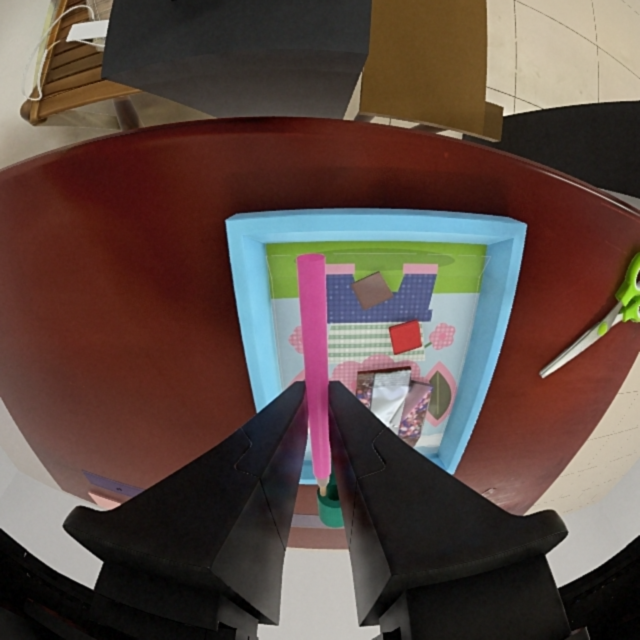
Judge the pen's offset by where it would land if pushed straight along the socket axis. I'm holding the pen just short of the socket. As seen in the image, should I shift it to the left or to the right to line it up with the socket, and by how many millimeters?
To the right, 5.7 mm
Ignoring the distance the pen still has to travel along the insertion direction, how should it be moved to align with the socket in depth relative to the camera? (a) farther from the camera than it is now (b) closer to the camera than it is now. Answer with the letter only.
a
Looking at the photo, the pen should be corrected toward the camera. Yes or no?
No
